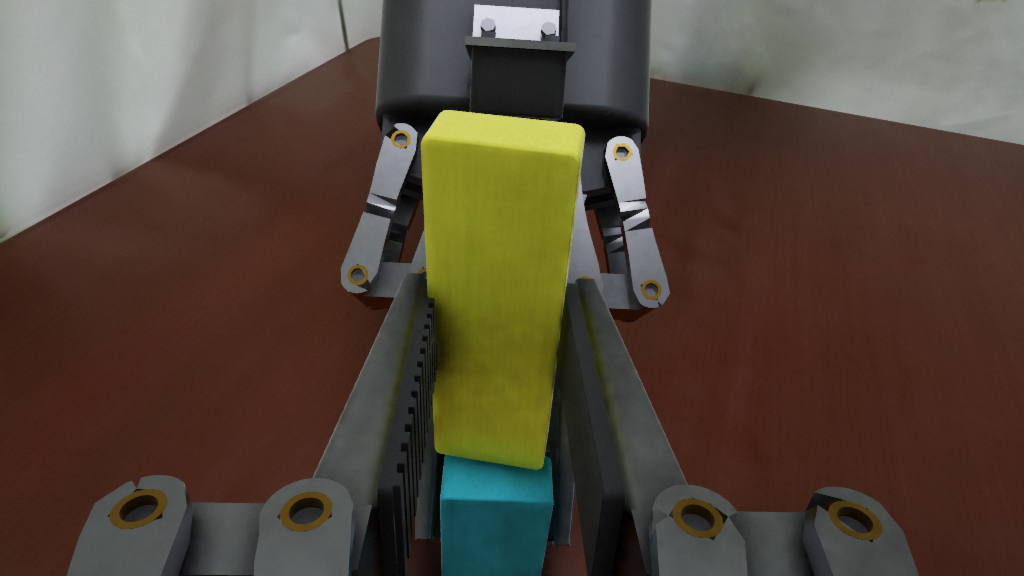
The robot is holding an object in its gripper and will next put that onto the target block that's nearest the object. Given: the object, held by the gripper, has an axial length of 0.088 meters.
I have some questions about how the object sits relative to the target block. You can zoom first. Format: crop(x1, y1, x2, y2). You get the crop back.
crop(220, 30, 750, 560)
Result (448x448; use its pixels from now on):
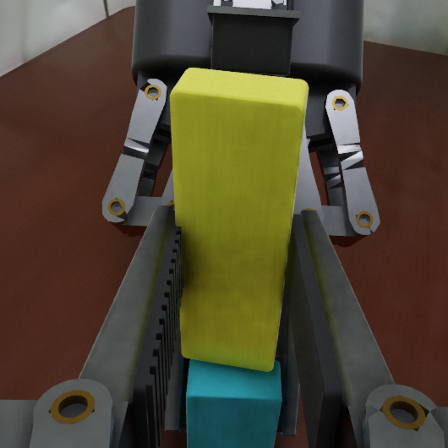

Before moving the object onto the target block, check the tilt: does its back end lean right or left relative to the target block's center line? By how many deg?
Left, 1°

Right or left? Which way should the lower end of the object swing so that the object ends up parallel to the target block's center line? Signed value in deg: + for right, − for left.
-1

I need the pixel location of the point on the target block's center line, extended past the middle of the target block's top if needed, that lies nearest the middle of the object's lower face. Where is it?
(234, 375)

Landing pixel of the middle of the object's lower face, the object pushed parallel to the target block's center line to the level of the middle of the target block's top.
(230, 350)

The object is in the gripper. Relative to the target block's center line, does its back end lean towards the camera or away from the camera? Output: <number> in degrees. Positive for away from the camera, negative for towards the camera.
2

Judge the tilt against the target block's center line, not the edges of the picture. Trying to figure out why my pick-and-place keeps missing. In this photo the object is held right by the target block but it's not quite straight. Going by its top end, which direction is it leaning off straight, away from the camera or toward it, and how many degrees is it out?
Away from the camera, 2°

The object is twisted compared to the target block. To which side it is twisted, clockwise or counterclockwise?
Clockwise

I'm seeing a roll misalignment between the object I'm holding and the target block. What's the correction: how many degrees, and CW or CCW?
10° CCW

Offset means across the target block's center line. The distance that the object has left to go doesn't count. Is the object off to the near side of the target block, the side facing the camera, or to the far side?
far

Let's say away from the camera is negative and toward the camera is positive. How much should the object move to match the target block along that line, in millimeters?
+9.6 mm

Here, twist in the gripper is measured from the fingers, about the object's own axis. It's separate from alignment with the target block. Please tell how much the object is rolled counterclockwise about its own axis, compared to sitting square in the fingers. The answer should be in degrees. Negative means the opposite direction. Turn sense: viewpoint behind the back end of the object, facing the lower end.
-10

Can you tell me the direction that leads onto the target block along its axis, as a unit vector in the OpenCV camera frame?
[-0.06, 0.78, 0.63]

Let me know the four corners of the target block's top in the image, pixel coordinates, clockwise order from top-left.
(190, 355), (279, 358), (282, 399), (186, 396)

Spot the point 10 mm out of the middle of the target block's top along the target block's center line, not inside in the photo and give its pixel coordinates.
(235, 356)

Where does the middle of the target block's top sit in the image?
(234, 376)

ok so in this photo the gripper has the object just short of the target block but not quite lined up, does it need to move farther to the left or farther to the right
farther to the right

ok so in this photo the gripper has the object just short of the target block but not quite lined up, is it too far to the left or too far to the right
too far to the left

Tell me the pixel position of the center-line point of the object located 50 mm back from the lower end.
(235, 224)

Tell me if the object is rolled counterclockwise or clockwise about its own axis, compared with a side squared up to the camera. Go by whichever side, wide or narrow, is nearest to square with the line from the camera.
Clockwise

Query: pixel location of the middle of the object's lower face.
(230, 349)
